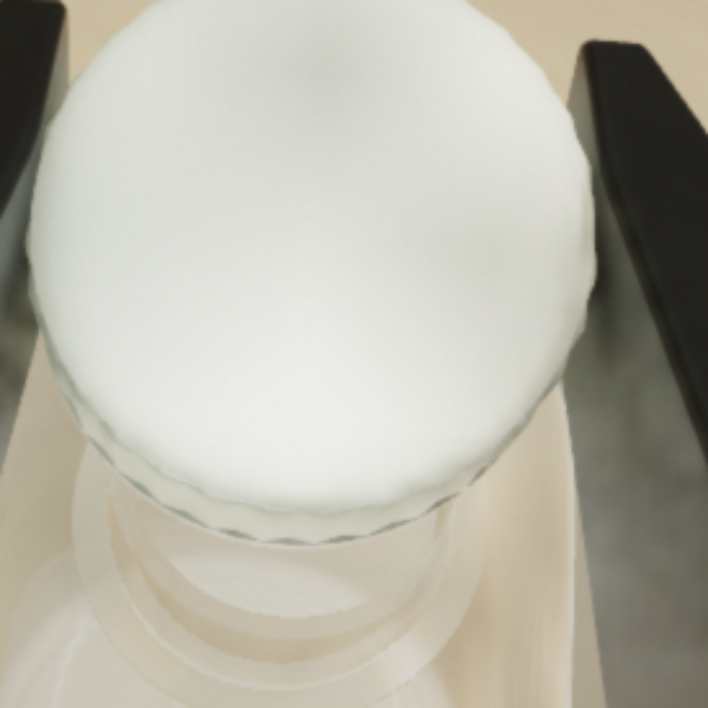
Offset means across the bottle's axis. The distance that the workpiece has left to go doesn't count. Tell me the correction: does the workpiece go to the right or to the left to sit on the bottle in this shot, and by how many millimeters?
To the right, 1.6 millimeters
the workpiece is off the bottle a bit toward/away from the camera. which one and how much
away, 7.2 mm
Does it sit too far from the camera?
Yes.
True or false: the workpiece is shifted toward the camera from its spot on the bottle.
False
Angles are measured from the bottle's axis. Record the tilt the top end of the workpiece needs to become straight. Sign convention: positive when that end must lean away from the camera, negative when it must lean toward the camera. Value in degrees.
7°
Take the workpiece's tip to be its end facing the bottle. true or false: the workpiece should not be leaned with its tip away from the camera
true
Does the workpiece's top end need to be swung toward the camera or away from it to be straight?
The top end needs to be swung away from the camera.
